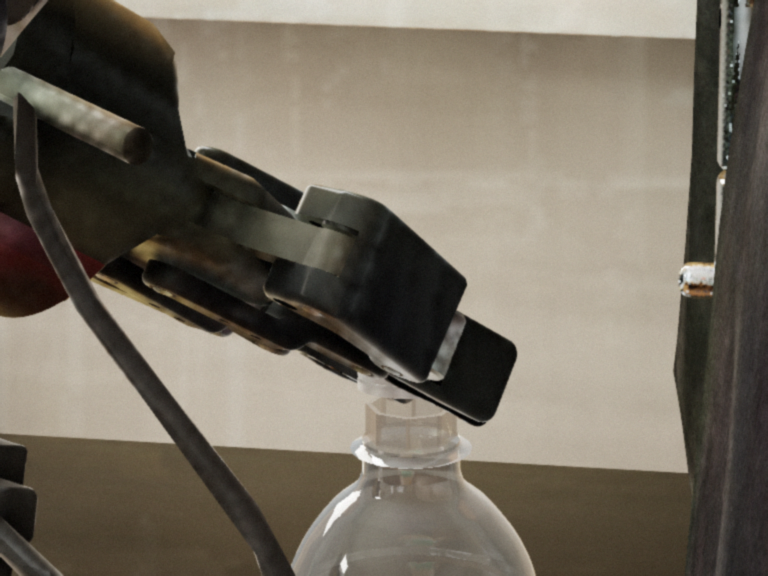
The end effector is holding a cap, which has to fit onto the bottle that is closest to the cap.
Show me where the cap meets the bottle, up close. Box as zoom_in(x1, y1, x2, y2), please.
zoom_in(320, 310, 480, 470)
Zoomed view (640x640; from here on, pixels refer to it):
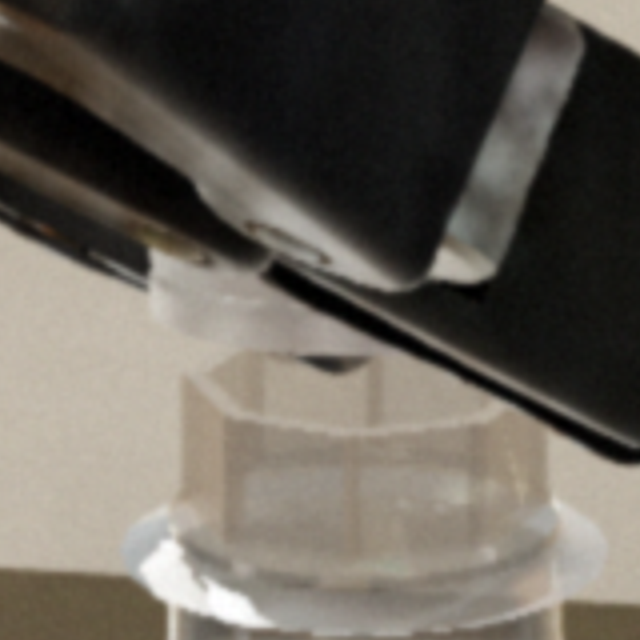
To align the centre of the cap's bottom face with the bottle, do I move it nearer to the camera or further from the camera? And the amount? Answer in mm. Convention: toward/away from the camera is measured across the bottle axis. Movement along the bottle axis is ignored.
5 mm further
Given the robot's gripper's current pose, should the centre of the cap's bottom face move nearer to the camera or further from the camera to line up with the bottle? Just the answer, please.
further
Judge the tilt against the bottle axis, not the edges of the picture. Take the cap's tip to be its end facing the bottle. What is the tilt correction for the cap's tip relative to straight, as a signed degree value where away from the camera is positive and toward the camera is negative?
+7°
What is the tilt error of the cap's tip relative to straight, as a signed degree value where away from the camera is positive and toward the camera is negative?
-7°
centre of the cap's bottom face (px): (376, 309)
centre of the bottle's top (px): (363, 376)
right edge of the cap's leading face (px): (601, 305)
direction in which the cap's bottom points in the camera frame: [0.02, 0.98, 0.17]
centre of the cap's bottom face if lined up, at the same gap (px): (363, 284)
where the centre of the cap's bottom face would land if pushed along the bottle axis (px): (376, 401)
